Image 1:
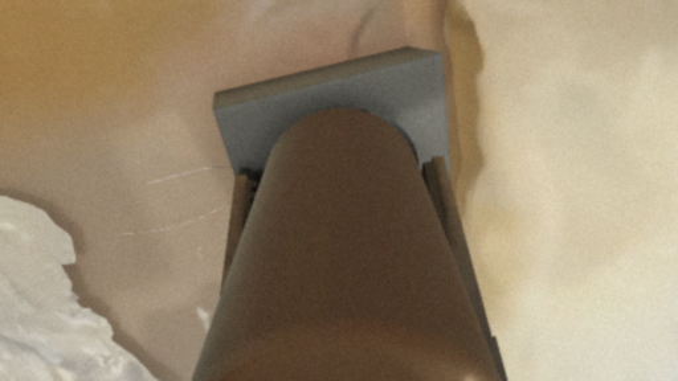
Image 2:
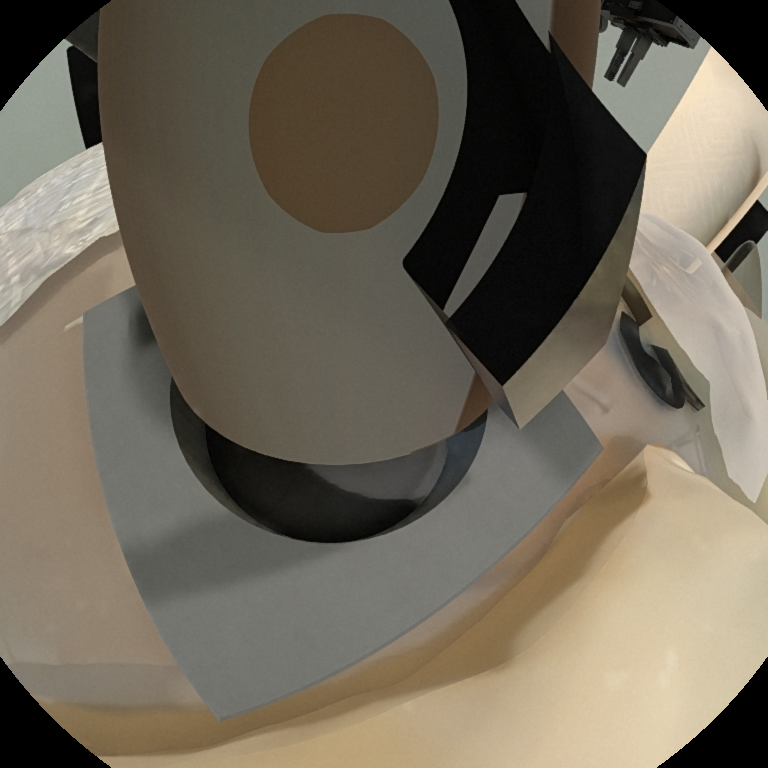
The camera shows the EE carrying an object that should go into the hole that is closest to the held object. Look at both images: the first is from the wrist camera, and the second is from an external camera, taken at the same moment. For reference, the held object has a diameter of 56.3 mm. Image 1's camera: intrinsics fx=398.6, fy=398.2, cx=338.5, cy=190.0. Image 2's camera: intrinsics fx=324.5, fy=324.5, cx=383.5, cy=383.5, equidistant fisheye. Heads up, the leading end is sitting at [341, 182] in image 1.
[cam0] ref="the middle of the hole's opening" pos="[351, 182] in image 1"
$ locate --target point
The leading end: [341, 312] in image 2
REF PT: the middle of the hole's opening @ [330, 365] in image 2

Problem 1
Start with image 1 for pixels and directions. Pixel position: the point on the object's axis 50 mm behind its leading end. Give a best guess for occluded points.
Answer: [342, 257]
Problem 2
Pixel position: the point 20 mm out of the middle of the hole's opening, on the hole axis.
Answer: [366, 203]
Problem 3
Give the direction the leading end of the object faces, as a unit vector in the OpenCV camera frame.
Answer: [0.00, -0.40, 0.92]
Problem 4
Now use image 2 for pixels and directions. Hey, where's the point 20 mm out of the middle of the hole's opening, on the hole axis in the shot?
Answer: [337, 280]
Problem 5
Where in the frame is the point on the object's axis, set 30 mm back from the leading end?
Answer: [343, 121]
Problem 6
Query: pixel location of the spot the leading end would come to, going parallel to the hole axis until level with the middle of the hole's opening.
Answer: [339, 336]
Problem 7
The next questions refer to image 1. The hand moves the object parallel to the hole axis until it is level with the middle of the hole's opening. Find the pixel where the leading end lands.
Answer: [337, 176]
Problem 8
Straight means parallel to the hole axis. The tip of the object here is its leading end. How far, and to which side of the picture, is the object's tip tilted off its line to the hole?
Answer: 15° to the right
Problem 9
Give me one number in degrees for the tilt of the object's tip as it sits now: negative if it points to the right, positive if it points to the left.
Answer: -15°
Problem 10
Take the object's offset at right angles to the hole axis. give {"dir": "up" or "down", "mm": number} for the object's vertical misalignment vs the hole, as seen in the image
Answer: {"dir": "up", "mm": 3.2}
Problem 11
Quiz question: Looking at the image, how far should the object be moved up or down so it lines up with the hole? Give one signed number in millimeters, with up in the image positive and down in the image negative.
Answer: -3.2 mm
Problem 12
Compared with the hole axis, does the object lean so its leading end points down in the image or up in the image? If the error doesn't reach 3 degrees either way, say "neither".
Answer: neither
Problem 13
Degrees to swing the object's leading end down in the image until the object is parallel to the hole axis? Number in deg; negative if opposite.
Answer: 0
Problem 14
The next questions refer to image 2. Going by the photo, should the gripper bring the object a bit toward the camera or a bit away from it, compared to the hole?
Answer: A bit toward the camera, 6.3 mm.
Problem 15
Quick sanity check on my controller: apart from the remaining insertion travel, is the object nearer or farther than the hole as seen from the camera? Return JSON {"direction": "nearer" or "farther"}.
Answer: {"direction": "farther"}
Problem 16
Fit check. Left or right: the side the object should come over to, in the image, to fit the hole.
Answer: Left
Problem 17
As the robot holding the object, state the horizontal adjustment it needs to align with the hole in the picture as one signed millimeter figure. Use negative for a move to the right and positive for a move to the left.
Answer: +1.0 mm
